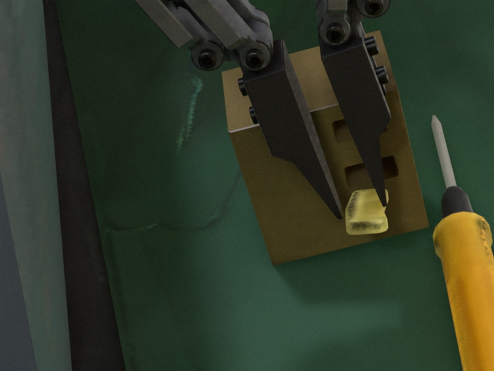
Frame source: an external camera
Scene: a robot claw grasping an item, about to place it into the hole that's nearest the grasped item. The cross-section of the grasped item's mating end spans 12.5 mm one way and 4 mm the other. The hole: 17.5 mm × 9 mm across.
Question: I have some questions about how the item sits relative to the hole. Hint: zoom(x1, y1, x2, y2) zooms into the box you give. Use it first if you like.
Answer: zoom(280, 120, 480, 320)
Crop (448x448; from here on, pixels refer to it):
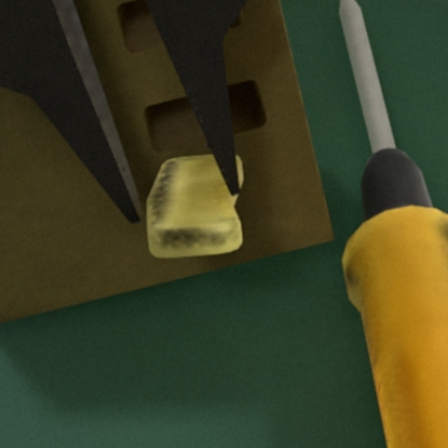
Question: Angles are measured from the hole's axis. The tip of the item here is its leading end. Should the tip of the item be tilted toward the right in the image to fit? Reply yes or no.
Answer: no
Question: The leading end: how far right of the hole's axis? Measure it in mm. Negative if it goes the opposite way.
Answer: -2.2
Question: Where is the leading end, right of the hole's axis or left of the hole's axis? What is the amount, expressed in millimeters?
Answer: 2.2 mm left
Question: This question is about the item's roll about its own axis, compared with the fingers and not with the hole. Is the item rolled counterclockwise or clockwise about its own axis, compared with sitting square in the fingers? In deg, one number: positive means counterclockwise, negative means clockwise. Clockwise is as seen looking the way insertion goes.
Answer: -11
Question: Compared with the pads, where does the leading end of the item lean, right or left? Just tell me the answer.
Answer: Right
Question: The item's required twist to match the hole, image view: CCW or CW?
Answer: CCW
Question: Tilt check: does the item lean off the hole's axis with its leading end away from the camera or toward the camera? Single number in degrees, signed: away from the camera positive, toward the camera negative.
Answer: 22
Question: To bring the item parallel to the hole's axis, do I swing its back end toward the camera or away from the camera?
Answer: Away
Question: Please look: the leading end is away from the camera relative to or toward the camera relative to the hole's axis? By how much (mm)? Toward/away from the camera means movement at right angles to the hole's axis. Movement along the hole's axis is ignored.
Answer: 0.9 mm away
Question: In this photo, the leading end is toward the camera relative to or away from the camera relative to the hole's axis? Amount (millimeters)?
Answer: 0.9 mm away
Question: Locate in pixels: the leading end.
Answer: x=202, y=167
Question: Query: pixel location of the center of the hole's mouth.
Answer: x=205, y=116
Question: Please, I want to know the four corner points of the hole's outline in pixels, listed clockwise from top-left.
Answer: x=141, y=107, x=257, y=77, x=268, y=125, x=153, y=154
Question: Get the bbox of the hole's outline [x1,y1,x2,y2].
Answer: [141, 77, 268, 154]
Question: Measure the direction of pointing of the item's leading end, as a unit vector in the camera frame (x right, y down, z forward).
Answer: [0.15, -0.28, 0.95]
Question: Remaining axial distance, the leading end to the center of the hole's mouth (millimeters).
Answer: 10.4 mm
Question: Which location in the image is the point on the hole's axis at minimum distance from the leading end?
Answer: x=215, y=158
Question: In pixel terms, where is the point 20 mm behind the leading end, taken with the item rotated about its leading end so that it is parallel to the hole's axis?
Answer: x=223, y=253
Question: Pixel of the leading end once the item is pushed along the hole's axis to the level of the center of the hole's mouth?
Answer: x=191, y=124
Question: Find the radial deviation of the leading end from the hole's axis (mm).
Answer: 2.4
